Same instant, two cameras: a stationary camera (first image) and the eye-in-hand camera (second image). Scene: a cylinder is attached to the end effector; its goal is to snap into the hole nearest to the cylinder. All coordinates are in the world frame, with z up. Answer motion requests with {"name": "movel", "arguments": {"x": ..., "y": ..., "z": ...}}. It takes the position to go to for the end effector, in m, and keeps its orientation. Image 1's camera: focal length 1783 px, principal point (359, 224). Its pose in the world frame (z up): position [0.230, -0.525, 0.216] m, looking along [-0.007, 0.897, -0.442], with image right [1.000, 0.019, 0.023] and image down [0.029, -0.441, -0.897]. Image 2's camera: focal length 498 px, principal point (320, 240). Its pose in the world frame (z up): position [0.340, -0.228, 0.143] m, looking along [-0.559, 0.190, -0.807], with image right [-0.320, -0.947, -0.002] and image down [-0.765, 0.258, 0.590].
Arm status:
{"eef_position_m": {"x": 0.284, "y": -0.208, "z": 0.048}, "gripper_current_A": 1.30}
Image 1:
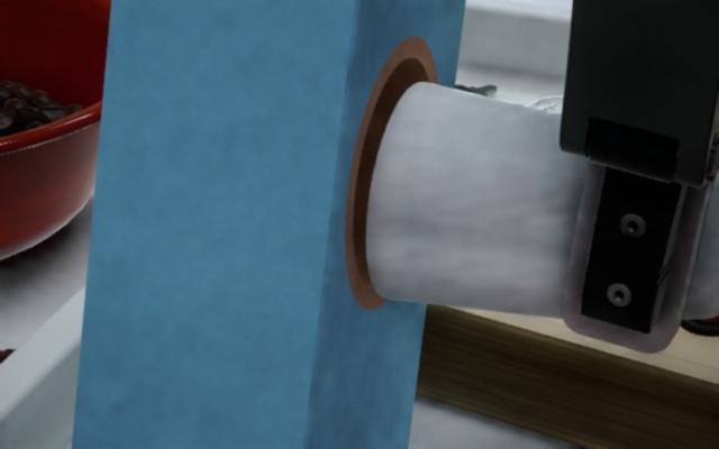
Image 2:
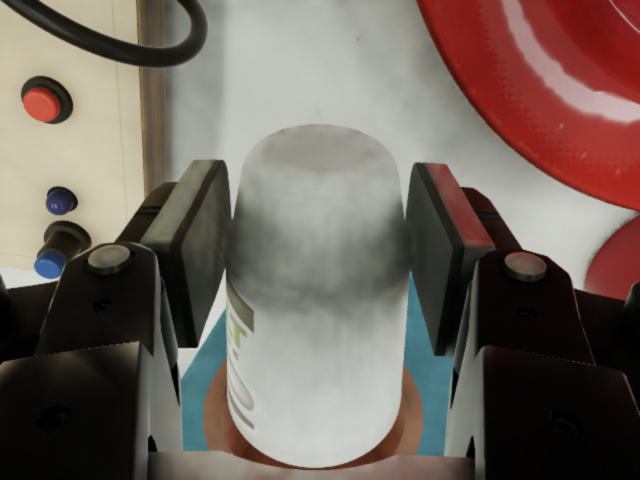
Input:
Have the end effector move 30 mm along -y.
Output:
{"name": "movel", "arguments": {"x": 0.284, "y": -0.238, "z": 0.048}}
